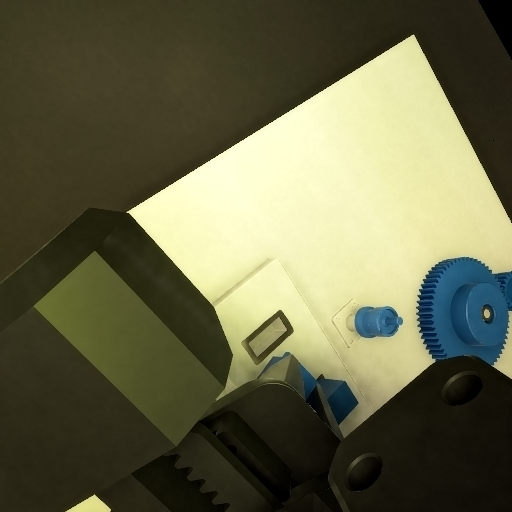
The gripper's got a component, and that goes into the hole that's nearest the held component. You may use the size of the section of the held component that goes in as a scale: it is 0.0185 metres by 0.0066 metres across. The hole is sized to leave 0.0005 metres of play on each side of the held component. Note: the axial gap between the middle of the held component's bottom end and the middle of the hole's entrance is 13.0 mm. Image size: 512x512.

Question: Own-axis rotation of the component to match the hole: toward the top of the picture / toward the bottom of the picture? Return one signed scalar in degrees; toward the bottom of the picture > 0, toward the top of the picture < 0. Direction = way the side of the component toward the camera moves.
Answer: -12
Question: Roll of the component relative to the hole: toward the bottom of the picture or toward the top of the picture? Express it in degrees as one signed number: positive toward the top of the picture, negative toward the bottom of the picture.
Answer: -12
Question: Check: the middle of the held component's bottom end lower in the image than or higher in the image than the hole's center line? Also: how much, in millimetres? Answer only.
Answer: Lower, 17.4 mm
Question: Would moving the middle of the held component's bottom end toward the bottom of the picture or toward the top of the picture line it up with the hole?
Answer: Up
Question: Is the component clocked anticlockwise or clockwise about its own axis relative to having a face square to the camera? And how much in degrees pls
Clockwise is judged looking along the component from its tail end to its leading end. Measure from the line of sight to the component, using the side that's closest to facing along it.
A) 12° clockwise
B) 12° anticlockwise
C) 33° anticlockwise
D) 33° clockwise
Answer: D
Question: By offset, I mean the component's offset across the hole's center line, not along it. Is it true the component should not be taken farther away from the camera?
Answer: No
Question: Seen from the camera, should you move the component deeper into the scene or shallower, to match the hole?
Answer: Deeper
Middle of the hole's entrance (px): (268, 336)
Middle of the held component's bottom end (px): (265, 379)
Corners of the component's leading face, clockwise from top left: (273, 356), (283, 366), (257, 404), (246, 393)
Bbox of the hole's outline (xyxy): [248, 316, 288, 357]
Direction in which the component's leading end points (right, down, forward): [-0.50, 0.12, 0.86]
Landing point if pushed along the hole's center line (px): (249, 377)
